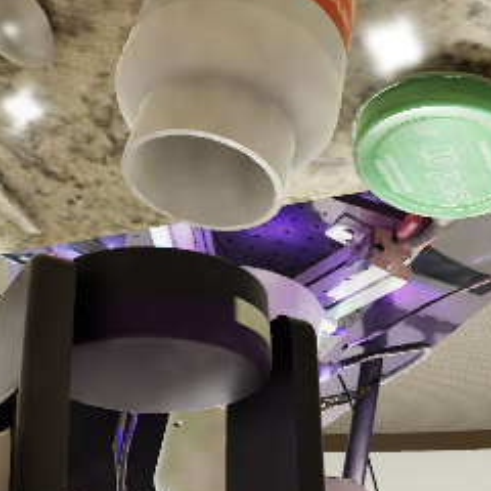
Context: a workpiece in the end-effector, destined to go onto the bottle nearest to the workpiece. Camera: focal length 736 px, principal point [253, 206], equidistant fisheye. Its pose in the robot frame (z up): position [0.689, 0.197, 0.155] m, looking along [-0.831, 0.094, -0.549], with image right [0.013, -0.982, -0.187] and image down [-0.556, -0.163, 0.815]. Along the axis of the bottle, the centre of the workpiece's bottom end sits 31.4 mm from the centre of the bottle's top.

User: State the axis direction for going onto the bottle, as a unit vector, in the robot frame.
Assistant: [0.00, 0.00, -1.00]

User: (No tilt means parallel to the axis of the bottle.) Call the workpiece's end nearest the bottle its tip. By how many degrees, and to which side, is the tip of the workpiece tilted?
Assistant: 13° to the left

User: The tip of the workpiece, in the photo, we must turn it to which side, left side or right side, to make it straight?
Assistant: right

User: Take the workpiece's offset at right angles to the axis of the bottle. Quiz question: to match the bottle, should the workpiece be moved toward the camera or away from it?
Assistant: Away from it

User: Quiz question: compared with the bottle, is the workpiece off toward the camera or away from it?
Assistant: Toward it

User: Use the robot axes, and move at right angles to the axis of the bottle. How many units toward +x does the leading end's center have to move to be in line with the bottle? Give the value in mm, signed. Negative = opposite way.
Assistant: -8

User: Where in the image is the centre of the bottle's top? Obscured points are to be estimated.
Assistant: [201, 184]

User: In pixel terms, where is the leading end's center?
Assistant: [153, 302]

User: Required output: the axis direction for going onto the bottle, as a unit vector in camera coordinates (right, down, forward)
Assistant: [0.19, -0.81, 0.55]

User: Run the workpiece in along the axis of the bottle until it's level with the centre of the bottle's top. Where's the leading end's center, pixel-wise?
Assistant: [194, 160]
